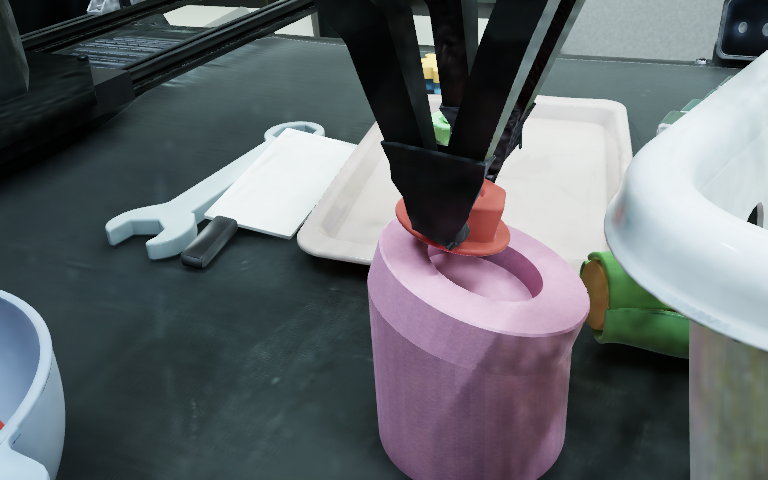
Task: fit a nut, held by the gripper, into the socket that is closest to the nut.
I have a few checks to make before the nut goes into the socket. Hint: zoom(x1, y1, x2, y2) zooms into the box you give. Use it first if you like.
zoom(340, 100, 640, 400)
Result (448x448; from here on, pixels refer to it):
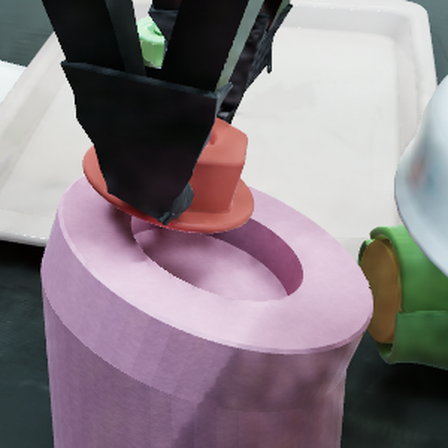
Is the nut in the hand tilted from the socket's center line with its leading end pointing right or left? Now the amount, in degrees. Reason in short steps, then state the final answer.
Leading end at [167, 186]
10 mm back along its center line: [181, 142]
If it were straight, that would be at [182, 142]
The difference has a component of 1.4 px left
At about 5.25 px/mm, that's 1.4 / 5.25 = 0.3 mm
Its back end leans asin(0.3 / 10) = 2° that way, so its leading end points right
Answer: right, 2°
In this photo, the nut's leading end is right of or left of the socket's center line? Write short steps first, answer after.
Leading end at [167, 186], socket at [217, 246]
Gap along the axis ≈ 8.2 mm
Pushed straight in, it lands at [154, 221]
Its miss has a component of 67.3 px left
Scale that way ≈ 5.08 px/mm
Offset = 67.3 / 5.08 = 13.2 mm
Answer: left
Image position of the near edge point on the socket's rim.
[203, 289]
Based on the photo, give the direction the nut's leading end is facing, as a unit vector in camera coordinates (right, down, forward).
[-0.23, 0.85, 0.48]
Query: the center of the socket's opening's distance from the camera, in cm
22.8 cm
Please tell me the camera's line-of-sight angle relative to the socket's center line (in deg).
62°
